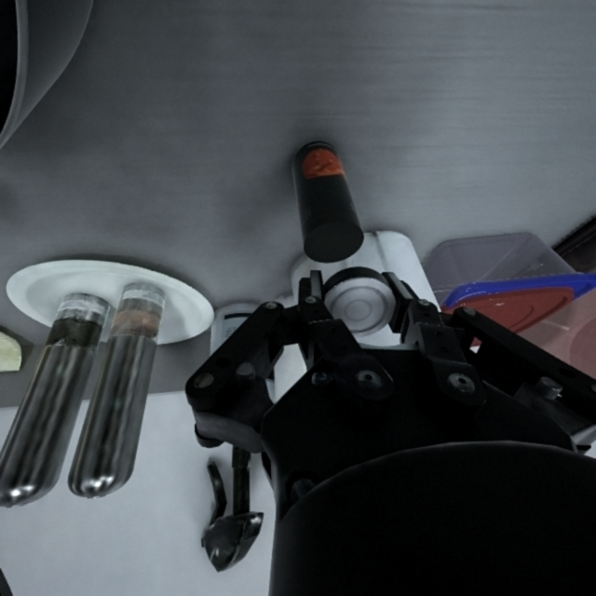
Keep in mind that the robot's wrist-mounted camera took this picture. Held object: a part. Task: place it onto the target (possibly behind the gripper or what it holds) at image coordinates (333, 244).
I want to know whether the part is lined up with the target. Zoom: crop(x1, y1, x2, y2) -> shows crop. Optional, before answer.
crop(250, 180, 440, 370)
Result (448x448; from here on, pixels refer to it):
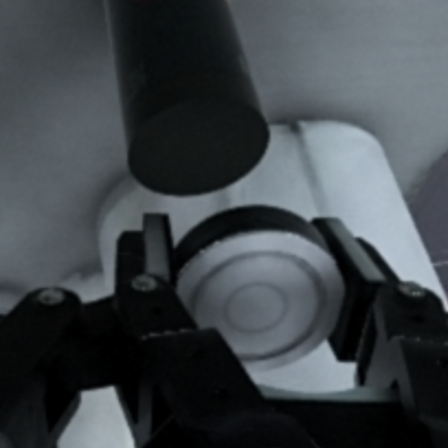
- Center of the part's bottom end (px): [246, 277]
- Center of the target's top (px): [198, 151]
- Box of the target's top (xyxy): [127, 96, 269, 197]
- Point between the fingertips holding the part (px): [233, 245]
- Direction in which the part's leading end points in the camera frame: [0.01, -0.57, 0.82]
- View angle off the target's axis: 49°
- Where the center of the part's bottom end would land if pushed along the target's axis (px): [215, 151]
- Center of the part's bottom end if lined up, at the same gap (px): [226, 278]

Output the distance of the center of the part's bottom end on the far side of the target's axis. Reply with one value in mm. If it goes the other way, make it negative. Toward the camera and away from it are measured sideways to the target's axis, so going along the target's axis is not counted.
1.8

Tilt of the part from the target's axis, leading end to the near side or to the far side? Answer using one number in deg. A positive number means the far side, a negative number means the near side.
26

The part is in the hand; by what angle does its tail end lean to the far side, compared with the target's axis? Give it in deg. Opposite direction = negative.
-26

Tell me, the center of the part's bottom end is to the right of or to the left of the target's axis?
Right

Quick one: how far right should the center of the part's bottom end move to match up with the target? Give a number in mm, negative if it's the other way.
-4.7
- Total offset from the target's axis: 5.0 mm
